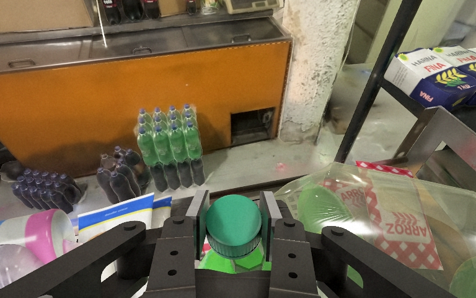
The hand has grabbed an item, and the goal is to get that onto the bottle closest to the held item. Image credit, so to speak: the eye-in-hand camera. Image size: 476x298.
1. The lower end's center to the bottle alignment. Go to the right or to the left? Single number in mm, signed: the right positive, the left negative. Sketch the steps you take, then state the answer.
Lower end at (234, 231), bottle at (248, 251)
Gap along the axis ≈ 37.2 mm
Pushed straight on, it lands at (234, 257)
Its miss has a component of 13.4 px to the left
Scale that way ≈ 1.47 px/mm
Offset = 13.4 / 1.47 = 9.1 mm
Answer: +9.1

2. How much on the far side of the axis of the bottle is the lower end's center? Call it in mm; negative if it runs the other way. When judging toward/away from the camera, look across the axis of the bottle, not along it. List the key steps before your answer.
Lower end at (234, 231), bottle at (248, 251)
Gap along the axis ≈ 37.2 mm
Pushed straight on, it lands at (234, 257)
Its miss has a component of 7.3 px nearer to the camera
Scale that way ≈ 1.47 px/mm
Offset = 7.3 / 1.47 = 5.0 mm
Answer: -5.0

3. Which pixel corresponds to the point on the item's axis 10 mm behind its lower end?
(233, 223)

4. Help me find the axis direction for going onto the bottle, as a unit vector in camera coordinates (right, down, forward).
[0.00, 0.70, 0.71]

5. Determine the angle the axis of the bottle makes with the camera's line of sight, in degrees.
23

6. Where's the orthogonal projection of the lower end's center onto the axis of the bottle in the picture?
(250, 224)

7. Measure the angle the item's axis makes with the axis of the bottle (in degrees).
1
